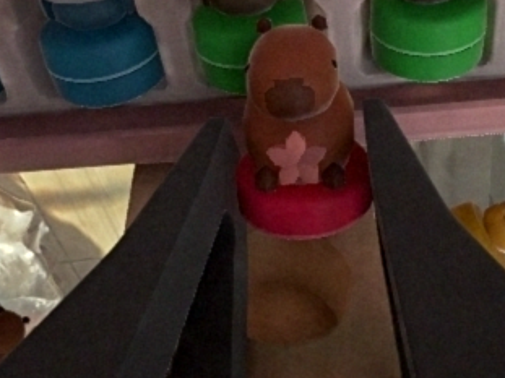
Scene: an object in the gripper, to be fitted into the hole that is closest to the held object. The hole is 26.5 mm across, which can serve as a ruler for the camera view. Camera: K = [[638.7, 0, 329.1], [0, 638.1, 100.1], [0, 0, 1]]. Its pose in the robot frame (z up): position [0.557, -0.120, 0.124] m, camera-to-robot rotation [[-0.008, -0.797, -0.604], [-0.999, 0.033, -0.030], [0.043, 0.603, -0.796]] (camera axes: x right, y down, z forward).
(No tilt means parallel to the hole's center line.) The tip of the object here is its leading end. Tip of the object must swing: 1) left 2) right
1
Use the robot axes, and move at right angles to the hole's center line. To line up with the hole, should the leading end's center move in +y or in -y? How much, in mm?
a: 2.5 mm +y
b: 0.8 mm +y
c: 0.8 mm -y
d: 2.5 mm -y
a
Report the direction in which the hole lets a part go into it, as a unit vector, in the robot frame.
[-0.99, 0.11, 0.00]
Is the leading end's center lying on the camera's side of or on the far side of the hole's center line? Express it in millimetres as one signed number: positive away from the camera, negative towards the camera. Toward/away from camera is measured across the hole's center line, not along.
0.3
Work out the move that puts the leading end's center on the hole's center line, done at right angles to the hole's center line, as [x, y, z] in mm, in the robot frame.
[0.3, 2.5, 0.2]
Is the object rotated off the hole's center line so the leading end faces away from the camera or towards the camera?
Towards
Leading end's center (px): (305, 193)
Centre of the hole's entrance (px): (283, 280)
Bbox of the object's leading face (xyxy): [237, 155, 374, 240]
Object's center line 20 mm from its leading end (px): (296, 88)
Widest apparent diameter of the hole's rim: 142 px
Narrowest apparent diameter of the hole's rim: 117 px
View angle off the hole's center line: 37°
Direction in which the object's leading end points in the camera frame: [0.06, 0.87, 0.49]
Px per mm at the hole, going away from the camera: 4.4
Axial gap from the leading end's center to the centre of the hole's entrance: 23.0 mm
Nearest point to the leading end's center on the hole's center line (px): (290, 193)
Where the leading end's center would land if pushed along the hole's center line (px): (296, 280)
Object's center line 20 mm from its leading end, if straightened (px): (316, 98)
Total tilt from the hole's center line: 11°
